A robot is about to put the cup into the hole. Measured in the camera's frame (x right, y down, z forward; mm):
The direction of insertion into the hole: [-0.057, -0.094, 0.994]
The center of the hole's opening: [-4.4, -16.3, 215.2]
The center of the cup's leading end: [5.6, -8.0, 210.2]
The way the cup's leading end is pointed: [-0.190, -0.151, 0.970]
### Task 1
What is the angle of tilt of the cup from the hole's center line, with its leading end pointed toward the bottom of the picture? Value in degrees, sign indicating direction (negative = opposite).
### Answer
-3
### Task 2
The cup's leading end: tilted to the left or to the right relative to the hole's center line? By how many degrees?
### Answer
left, 8°
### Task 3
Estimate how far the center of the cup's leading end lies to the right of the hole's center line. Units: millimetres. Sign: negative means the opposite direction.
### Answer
+10
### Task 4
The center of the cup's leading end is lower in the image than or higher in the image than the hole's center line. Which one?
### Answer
lower
